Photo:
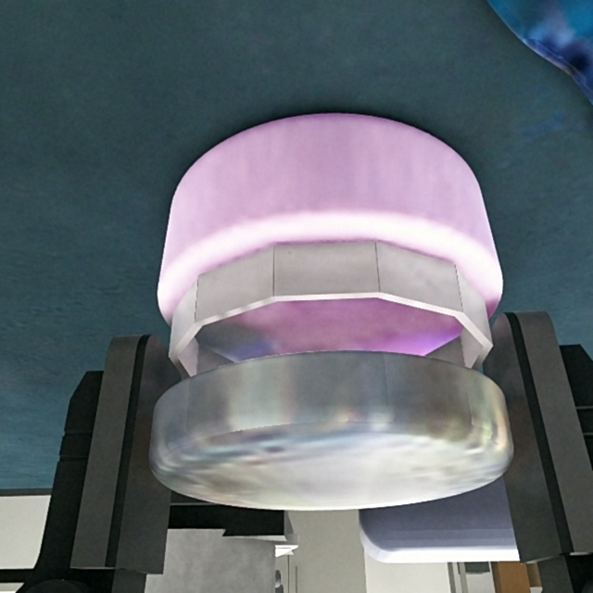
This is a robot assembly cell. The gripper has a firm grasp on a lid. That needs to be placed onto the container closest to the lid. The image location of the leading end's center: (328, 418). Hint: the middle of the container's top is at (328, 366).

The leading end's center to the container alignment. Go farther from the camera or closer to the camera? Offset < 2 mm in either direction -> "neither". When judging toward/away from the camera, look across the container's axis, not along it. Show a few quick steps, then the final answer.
Leading end at (328, 418), container at (328, 366)
Gap along the axis ≈ 7.4 mm
Pushed straight on, it lands at (326, 379)
Its miss has a component of 12.1 px farther from the camera
Scale that way ≈ 1.99 px/mm
Offset = 12.1 / 1.99 = 6.1 mm
Answer: Closer

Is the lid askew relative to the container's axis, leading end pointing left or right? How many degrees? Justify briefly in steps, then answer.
Leading end at (328, 418)
10 mm back along its center line: (331, 477)
If it were straight, that would be at (330, 477)
The difference has a component of 0.6 px right
At about 5.95 px/mm, that's 0.6 / 5.95 = 0.1 mm
Its rear end leans asin(0.1 / 10) = 1° that way, so its leading end points left
Answer: Left, 1 degree

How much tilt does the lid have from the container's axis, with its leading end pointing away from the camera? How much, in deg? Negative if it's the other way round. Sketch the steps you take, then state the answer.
If it were straight, the lid would be seen about 74° from end-on
It's seen about 73° from end-on
Its rear end leans 74 - 73 = 1° closer to the camera, so its leading end points farther from the camera
Answer: 1

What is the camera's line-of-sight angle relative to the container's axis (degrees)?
69 degrees

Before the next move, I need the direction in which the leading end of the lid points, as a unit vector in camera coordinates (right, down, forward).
[-0.02, -0.87, 0.49]

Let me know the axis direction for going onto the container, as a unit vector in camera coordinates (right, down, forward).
[-0.01, -0.88, 0.47]

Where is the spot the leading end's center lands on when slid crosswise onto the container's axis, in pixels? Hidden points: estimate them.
(330, 408)
